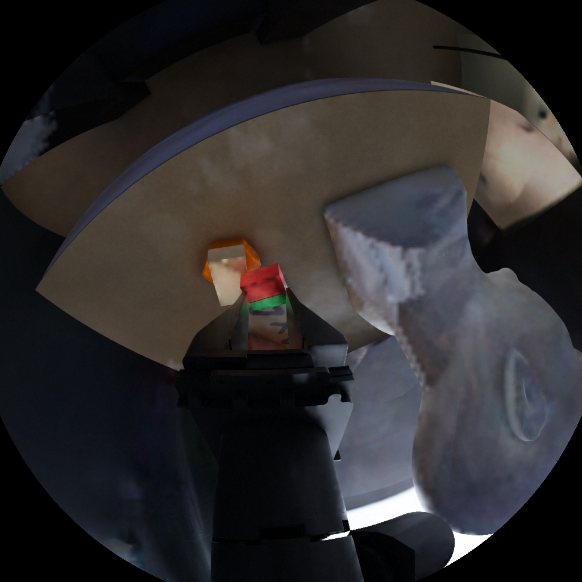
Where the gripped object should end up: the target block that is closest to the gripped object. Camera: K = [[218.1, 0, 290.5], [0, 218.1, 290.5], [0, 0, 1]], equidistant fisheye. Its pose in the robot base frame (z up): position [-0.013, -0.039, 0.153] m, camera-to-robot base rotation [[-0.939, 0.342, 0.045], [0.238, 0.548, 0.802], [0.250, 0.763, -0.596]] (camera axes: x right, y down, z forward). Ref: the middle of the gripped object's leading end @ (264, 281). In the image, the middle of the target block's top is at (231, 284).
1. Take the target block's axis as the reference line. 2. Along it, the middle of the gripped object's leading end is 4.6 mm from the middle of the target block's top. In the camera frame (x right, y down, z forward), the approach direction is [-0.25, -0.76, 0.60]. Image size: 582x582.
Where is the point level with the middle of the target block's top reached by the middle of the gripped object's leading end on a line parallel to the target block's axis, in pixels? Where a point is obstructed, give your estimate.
(263, 277)
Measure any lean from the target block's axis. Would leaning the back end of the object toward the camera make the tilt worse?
Yes
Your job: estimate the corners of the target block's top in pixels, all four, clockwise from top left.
(207, 261), (245, 256), (250, 302), (220, 306)
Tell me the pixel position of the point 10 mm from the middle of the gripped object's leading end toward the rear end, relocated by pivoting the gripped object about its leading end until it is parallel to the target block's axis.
(267, 290)
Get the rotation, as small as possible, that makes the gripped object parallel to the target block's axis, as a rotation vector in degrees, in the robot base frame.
[-11, -5, 0]
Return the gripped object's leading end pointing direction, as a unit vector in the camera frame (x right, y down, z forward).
[-0.12, -0.67, 0.74]
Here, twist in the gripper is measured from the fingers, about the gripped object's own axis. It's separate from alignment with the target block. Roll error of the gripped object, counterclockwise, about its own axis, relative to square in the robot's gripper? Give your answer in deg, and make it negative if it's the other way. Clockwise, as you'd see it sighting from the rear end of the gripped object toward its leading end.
18
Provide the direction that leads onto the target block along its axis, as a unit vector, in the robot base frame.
[0.00, 0.00, -1.00]
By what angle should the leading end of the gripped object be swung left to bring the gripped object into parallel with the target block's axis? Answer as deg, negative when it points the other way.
8
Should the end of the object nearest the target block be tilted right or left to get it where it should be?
left
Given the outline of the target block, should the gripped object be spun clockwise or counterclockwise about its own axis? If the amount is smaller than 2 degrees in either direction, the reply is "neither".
Clockwise
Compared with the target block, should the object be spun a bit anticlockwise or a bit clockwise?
clockwise
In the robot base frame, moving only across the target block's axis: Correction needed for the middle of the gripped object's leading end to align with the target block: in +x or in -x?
+x
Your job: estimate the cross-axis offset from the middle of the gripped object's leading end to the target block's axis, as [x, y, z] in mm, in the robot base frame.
[27.6, -5.9, 0.0]
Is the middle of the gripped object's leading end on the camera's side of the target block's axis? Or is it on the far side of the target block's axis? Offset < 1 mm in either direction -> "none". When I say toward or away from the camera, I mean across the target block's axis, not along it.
Camera's side
